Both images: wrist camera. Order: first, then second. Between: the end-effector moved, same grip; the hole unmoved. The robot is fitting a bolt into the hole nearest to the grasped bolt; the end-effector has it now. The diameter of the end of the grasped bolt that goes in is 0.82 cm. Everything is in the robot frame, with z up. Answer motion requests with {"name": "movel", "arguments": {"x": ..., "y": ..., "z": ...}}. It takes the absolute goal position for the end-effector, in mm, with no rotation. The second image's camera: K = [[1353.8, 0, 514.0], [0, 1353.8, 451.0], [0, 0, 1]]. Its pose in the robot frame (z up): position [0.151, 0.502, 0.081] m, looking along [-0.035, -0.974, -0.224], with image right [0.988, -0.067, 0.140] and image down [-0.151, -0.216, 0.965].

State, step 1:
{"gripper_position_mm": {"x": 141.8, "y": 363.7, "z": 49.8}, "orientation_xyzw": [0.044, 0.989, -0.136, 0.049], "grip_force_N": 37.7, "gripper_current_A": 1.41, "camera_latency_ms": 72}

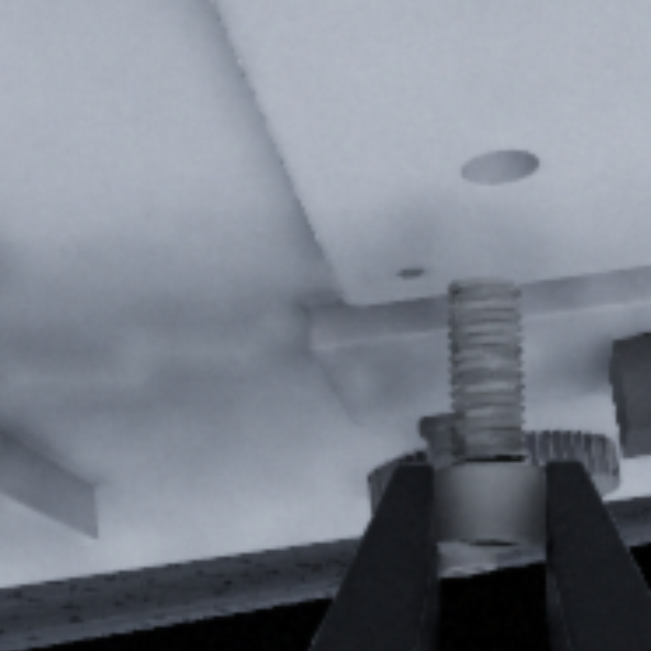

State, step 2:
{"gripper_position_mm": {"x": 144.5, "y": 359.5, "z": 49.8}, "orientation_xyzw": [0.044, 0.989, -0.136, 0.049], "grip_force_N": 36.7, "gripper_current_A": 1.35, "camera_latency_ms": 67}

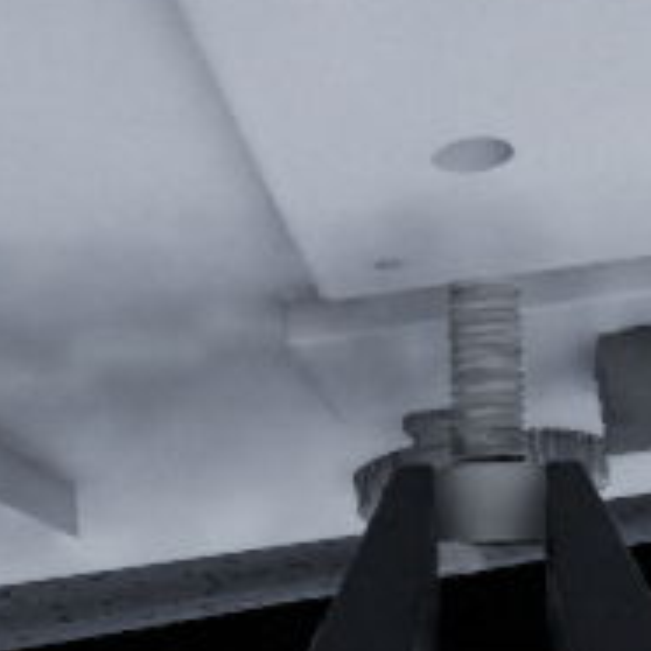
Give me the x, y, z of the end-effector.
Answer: {"x": 144.5, "y": 359.5, "z": 49.8}
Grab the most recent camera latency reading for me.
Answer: 67 ms
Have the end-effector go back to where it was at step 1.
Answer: {"name": "movel", "arguments": {"x": 141.8, "y": 363.7, "z": 49.8}}
